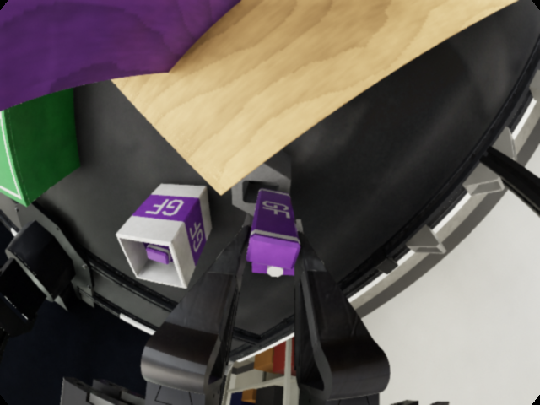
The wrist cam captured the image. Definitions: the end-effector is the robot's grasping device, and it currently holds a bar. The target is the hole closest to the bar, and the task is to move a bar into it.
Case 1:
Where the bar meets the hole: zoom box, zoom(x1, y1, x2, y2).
zoom(160, 160, 340, 340)
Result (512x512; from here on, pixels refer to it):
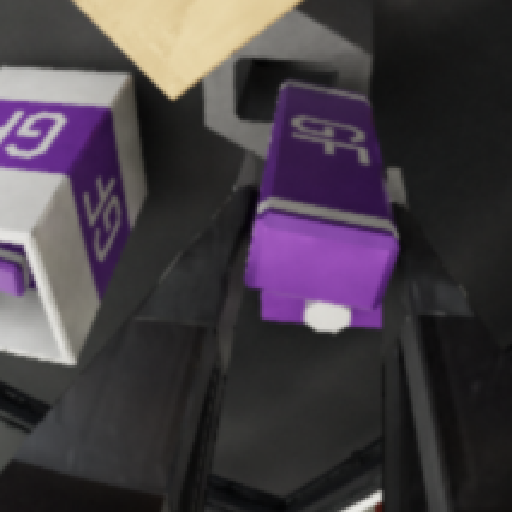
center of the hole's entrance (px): (284,92)
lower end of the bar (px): (320,110)
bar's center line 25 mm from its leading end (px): (320,155)
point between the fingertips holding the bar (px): (316,223)
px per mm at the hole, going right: 4.2
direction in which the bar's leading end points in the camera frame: [0.01, -0.35, 0.94]
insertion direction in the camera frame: [0.07, -0.53, 0.85]
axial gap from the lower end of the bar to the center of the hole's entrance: 8 mm
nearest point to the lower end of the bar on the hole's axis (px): (280,110)
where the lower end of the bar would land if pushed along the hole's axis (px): (322,93)
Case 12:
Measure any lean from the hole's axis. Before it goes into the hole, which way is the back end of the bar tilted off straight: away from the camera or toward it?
The back end is tilted 12° toward the camera.
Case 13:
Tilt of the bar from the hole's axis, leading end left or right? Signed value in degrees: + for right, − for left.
-2
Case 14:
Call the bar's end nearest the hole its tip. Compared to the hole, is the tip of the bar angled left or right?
Left.
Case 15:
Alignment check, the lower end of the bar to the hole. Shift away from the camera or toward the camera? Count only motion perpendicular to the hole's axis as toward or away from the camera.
away
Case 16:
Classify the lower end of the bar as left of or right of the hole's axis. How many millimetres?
right, 9 mm
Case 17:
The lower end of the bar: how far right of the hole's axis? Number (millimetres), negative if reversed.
+9
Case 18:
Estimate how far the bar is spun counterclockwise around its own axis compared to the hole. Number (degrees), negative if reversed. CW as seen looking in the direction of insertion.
-9
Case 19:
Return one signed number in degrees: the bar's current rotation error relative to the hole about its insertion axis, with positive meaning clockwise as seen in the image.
9
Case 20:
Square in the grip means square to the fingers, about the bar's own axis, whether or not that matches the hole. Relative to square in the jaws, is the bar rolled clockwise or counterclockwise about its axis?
clockwise
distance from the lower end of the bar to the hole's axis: 9 mm
